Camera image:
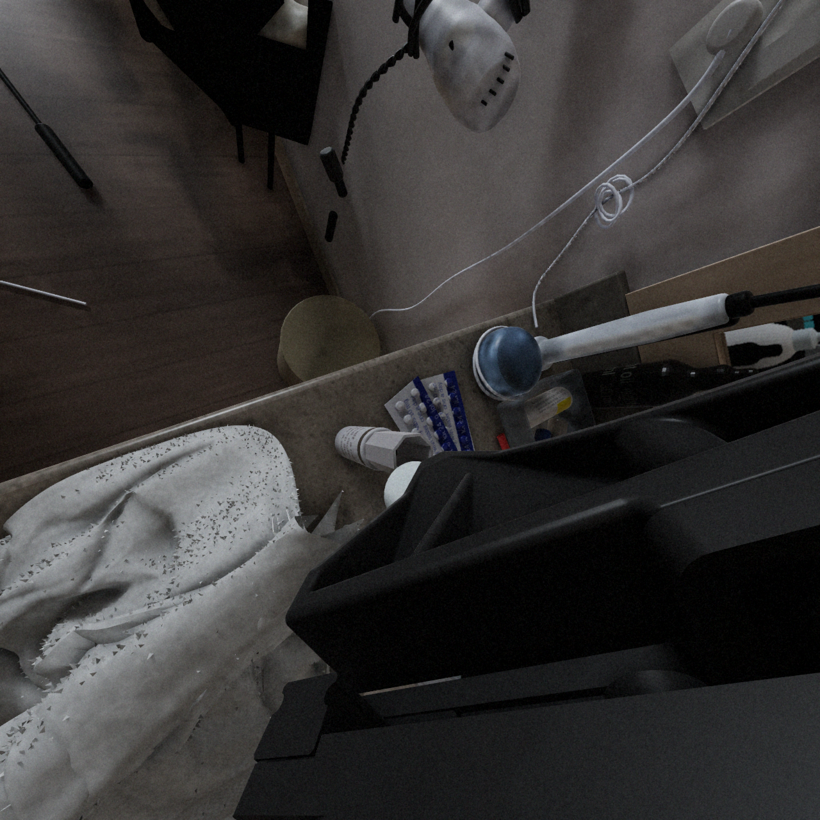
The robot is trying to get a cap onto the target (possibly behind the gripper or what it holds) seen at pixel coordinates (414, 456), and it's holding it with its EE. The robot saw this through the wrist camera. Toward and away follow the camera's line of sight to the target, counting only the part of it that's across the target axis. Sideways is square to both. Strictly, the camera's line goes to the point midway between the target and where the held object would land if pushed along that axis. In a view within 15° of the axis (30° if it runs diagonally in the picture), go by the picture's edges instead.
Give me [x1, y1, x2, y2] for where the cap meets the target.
[300, 400, 510, 610]
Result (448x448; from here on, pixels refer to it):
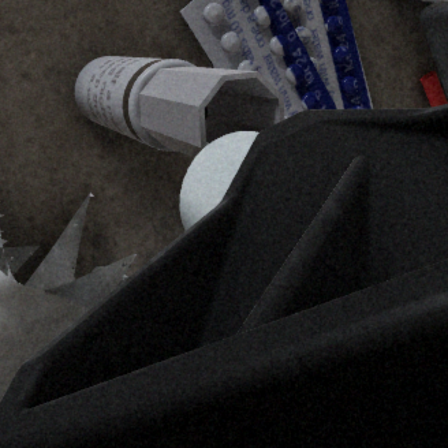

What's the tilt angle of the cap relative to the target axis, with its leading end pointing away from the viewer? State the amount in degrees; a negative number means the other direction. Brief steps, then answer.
Leading end at (237, 195)
10 mm back along its center line: (257, 205)
If it were straight, that would be at (258, 205)
The difference has a component of 0.7 px toward the viewer
At about 3.99 px/mm, that's 0.7 / 3.99 = 0.2 mm
Its tail end leans asin(0.2 / 10) = 1° that way, so its leading end points away from the viewer
Answer: 1

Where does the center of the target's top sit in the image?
(243, 121)

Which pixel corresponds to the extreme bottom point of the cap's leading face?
(216, 259)

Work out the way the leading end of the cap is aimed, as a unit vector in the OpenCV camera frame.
[-0.43, 0.03, 0.90]

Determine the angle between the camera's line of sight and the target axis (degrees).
29

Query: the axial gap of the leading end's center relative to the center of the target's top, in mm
4.3

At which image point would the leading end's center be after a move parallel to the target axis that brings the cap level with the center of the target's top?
(229, 191)

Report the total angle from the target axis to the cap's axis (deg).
2
